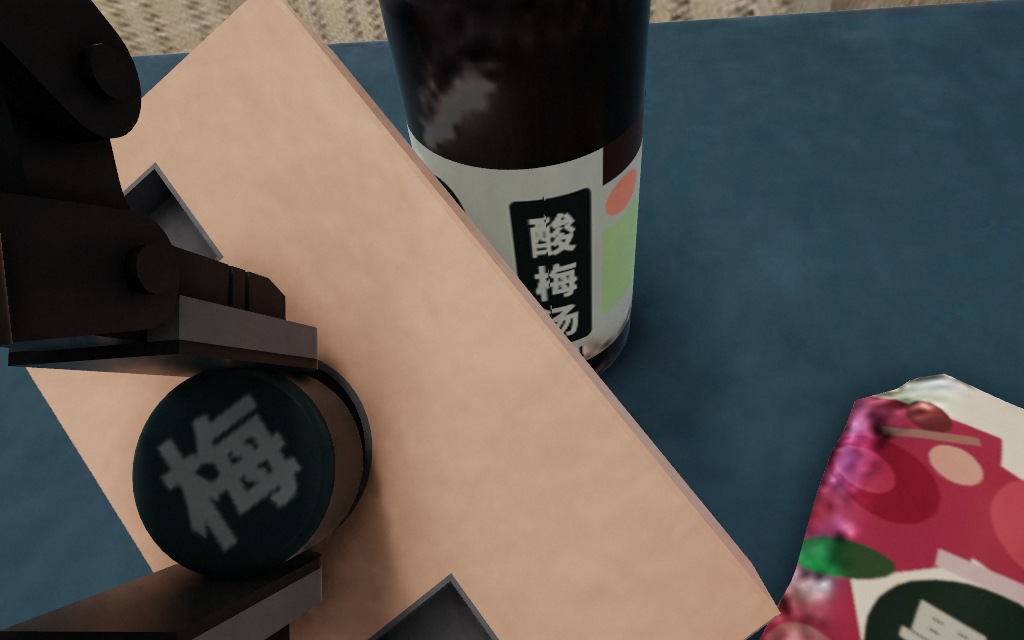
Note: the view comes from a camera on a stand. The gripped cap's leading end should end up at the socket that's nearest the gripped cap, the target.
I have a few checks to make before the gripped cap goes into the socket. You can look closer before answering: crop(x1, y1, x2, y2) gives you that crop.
crop(70, 270, 440, 640)
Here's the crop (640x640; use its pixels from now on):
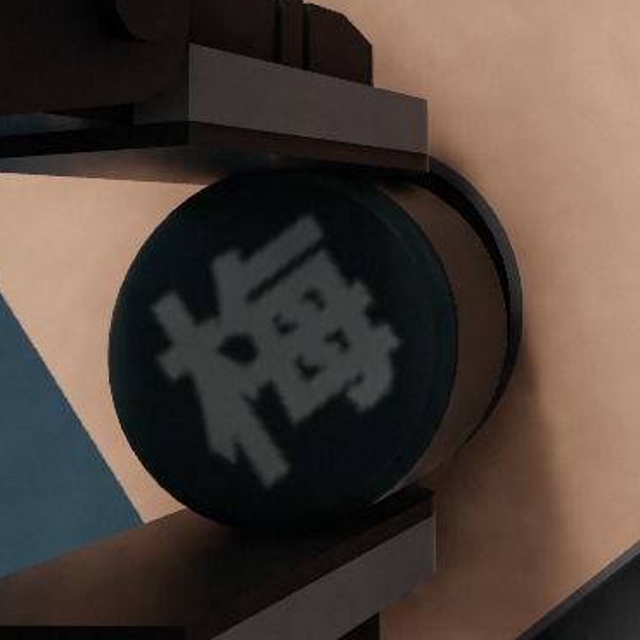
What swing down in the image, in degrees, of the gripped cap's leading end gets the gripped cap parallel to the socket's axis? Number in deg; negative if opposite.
-0.8
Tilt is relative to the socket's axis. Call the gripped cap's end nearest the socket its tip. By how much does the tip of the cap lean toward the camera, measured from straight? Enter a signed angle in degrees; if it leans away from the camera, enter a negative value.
-6.3°
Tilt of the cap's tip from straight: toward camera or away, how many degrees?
Away, 6.3°
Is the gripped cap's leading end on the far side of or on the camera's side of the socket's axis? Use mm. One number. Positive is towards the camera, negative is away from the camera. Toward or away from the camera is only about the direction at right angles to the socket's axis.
1.5
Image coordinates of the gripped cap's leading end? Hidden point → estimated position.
[352, 331]
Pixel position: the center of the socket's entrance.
[364, 310]
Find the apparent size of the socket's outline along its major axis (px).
313
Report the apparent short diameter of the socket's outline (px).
283
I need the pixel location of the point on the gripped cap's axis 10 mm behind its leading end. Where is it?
[302, 341]
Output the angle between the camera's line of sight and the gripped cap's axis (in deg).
24.0
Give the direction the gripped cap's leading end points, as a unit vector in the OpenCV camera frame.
[0.08, 0.12, 0.99]
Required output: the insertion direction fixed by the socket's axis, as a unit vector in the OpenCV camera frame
[0.19, 0.08, 0.98]
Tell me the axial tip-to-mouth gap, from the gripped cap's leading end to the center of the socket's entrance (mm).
5.4
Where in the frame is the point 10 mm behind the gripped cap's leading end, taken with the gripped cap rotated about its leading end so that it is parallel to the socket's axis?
[290, 345]
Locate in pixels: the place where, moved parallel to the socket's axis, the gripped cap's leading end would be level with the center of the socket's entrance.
[381, 325]
